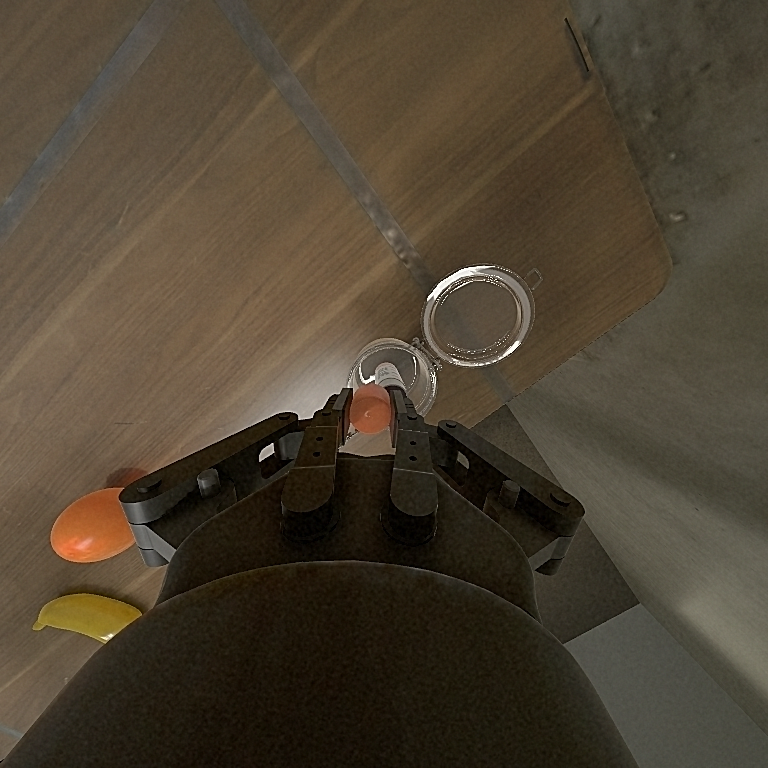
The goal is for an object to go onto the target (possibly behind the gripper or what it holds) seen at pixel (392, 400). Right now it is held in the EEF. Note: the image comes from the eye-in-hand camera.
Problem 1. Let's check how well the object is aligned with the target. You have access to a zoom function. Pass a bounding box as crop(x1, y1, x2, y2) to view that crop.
crop(300, 320, 440, 460)
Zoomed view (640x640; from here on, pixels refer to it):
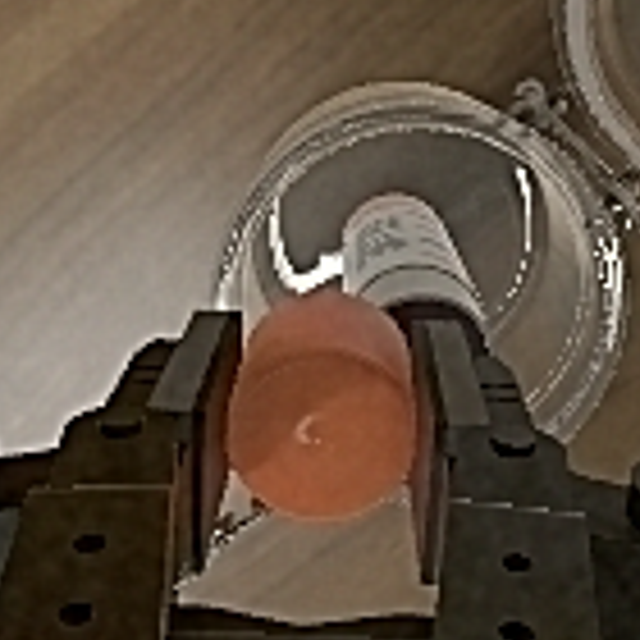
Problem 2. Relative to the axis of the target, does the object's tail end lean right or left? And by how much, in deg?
left, 1°
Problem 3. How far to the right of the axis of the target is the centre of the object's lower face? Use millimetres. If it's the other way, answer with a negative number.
-15.6
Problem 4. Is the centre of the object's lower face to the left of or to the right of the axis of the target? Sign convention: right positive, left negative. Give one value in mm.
-15.6
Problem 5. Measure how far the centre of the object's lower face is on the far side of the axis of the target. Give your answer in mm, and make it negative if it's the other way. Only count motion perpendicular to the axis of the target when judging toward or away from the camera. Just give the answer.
-2.7
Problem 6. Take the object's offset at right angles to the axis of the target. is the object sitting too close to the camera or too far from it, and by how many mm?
too close to the camera, 2.7 mm
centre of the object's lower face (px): (326, 370)
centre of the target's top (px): (422, 366)
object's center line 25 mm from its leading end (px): (320, 440)
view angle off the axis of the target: 19°
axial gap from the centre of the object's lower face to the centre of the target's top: 5.3 mm
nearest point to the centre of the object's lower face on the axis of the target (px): (424, 376)
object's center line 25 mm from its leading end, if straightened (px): (324, 429)
